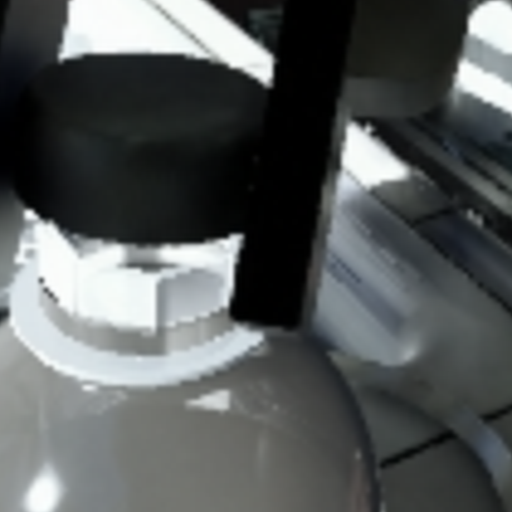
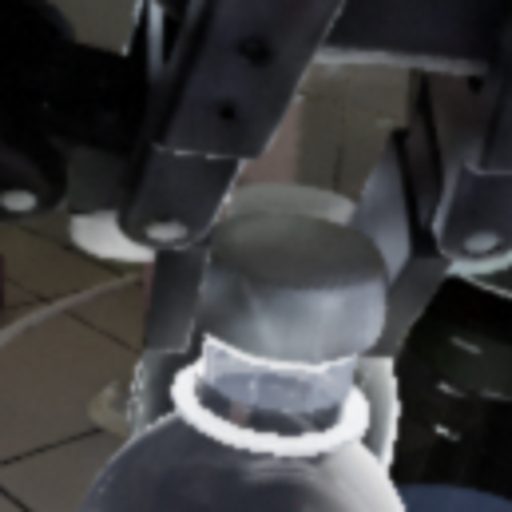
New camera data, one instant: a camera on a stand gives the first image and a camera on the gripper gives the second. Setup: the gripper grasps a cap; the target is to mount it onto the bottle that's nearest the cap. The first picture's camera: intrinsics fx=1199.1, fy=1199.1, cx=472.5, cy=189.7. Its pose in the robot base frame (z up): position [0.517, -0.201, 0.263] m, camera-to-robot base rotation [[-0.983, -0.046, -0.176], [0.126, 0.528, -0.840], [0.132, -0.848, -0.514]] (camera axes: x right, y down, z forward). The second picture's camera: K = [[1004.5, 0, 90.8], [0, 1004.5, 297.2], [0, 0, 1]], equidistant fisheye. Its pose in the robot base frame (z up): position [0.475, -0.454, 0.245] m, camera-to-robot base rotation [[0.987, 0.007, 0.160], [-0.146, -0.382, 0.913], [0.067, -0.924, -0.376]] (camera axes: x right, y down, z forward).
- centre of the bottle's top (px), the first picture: [149, 216]
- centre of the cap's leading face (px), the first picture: [151, 184]
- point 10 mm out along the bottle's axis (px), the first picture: [149, 142]
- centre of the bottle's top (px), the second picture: [281, 336]
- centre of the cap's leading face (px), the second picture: [285, 314]
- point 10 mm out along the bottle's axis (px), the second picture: [290, 276]
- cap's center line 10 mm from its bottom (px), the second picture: [293, 254]
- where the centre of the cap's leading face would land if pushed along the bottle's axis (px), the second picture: [281, 338]
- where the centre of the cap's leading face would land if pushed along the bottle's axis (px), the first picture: [151, 214]
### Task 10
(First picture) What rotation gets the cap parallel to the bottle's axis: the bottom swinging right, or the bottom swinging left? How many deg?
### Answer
right, 3 deg
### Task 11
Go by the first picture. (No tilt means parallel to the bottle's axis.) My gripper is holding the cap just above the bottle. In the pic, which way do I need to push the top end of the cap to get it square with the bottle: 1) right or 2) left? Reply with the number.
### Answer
2
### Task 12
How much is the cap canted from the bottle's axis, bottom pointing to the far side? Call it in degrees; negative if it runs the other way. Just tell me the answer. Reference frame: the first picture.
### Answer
-5
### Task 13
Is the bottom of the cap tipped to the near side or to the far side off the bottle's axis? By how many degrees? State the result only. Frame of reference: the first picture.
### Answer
near side, 5 deg
